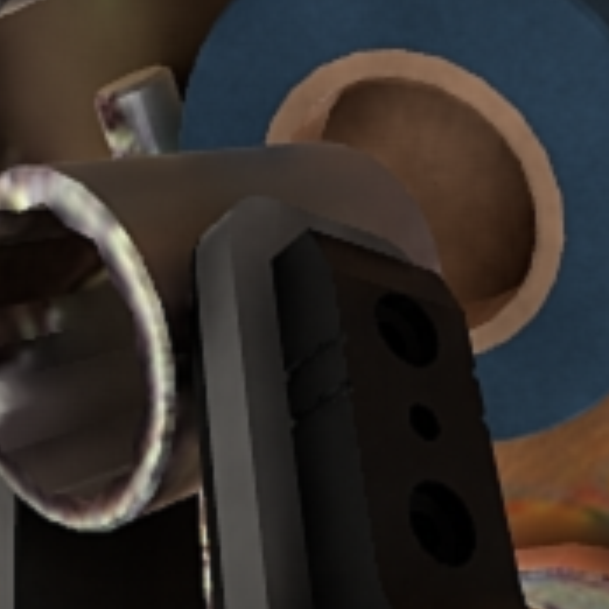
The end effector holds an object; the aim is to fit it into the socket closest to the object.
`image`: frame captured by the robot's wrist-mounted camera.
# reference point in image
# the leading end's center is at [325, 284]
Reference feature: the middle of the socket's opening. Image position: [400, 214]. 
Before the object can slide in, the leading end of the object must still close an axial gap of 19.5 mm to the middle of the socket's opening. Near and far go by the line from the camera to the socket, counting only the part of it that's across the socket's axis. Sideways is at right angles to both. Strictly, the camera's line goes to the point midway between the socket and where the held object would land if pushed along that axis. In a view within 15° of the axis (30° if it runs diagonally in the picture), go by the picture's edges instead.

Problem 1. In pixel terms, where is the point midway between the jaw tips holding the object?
[192, 394]

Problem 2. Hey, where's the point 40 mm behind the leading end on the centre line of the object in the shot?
[46, 355]

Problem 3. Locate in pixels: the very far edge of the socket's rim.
[319, 287]

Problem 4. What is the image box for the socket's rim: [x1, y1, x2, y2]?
[280, 76, 537, 338]

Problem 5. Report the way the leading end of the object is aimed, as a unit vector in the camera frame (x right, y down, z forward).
[0.71, -0.23, 0.66]

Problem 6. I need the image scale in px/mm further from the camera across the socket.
6.7

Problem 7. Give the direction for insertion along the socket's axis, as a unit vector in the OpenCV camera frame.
[0.55, -0.50, 0.67]

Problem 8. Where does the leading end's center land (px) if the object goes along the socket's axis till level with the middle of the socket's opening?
[398, 218]

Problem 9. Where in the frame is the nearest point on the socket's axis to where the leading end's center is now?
[327, 280]

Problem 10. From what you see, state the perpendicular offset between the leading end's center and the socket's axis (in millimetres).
1 mm
